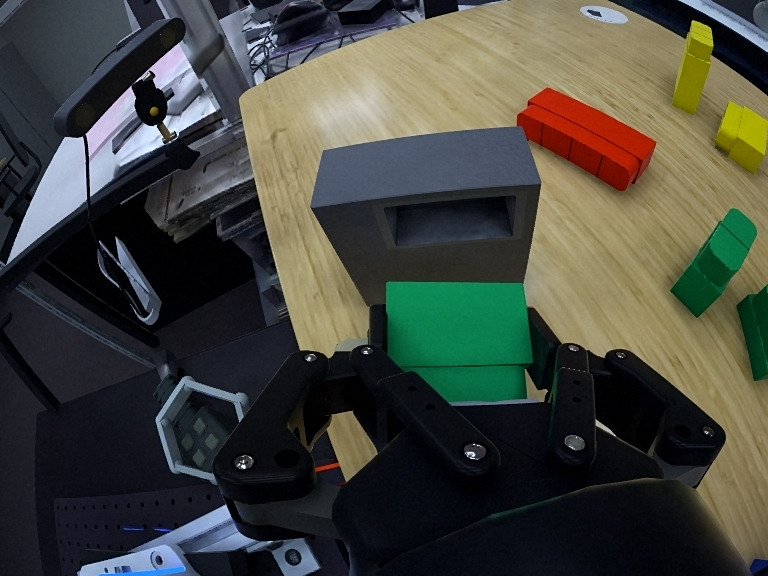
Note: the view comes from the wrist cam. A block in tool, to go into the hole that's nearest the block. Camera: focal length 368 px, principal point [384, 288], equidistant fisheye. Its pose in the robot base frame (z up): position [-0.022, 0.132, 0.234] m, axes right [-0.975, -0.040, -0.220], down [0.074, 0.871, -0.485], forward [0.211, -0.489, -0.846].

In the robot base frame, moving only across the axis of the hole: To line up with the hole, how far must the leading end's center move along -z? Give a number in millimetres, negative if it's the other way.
-10.5
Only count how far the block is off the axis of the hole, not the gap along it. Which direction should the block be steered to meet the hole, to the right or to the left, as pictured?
It should be steered to the right.
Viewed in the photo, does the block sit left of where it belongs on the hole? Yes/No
Yes
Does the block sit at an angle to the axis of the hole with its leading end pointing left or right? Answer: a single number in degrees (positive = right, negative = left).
-1.0
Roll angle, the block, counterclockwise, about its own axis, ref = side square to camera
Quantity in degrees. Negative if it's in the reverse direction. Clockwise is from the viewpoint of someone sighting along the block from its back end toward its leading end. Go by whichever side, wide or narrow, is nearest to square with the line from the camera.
-11.5
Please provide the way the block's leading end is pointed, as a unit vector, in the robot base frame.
[0.02, -1.00, 0.07]
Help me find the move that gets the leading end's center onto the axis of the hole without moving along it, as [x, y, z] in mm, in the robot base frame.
[-3.0, 0.0, 10.5]
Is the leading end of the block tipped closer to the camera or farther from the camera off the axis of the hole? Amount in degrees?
closer, 4.0 degrees
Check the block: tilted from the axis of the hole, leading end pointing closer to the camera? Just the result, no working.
yes
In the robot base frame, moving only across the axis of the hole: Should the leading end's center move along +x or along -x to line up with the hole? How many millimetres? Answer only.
-x, 3.0 mm
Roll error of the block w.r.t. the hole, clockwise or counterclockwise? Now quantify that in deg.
clockwise, 13.0 degrees
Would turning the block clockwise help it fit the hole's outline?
No.
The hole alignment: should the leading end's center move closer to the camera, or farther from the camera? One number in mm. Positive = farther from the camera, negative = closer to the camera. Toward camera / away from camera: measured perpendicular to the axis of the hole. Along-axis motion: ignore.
-10.6
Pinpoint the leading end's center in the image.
[451, 296]
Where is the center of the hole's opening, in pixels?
[452, 222]
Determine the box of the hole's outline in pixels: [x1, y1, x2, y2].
[382, 195, 516, 246]
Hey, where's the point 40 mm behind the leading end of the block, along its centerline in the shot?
[456, 379]
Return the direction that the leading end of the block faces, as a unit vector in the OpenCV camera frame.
[0.01, -0.90, 0.43]
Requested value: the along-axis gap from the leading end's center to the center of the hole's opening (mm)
37.0 mm
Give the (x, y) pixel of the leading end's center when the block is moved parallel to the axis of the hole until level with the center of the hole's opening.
[447, 235]
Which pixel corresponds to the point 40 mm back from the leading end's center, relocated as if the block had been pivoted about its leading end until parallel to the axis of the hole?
[455, 377]
